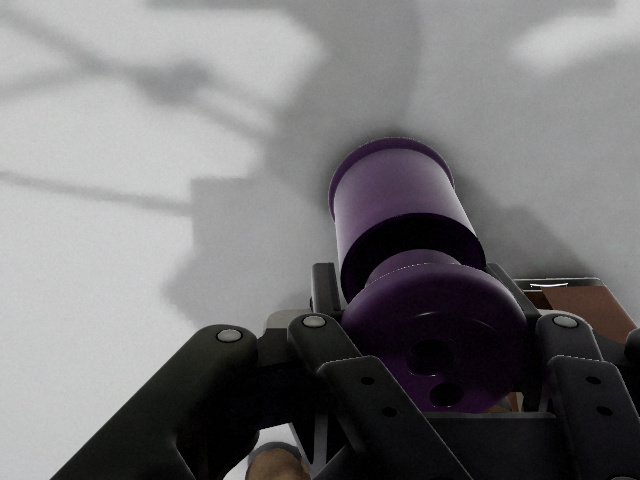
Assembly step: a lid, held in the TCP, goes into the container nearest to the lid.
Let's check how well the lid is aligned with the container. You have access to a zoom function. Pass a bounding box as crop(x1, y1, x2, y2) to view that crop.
crop(220, 130, 510, 420)
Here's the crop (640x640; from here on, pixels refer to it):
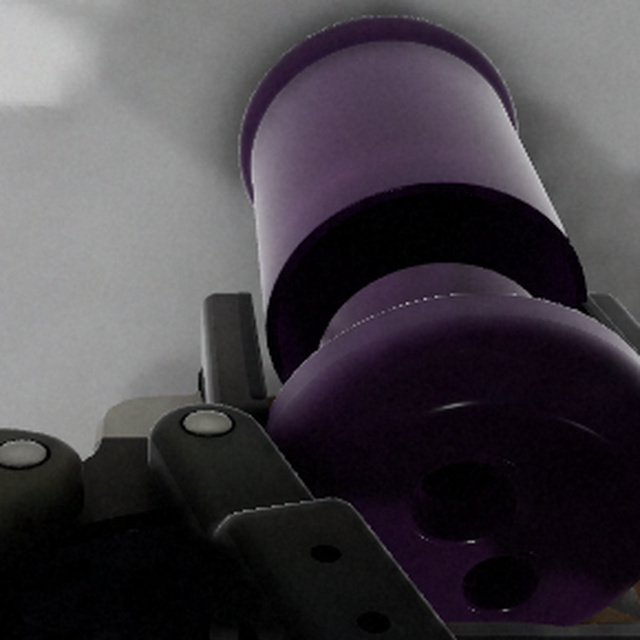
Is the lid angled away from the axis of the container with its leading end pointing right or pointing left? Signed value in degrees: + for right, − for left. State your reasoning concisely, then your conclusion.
Leading end at x=433, y=360
30 mm back along its center line: x=479, y=538
If it were straight, that would be at x=481, y=534
The difference has a component of 3.2 px left
At about 9.75 px/mm, that's 3.2 / 9.75 = 0.3 mm
Its tail end leans asin(0.3 / 30) = 1° that way, so its leading end points right
Final answer: 1
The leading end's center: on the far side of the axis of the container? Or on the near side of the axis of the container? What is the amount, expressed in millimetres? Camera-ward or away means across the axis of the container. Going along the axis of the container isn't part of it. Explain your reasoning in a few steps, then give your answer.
Leading end at x=433, y=360, container at x=426, y=323
Gap along the axis ≈ 11.5 mm
Pushed straight in, it lands at x=419, y=308
Its miss has a component of 16.2 px to the near side
Scale that way ≈ 6.17 px/mm
Offset = 16.2 / 6.17 = 2.6 mm
Final answer: near side, 2.6 mm
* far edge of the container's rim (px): x=456, y=434
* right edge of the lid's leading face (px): x=550, y=331
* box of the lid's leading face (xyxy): [317, 263, 551, 449]
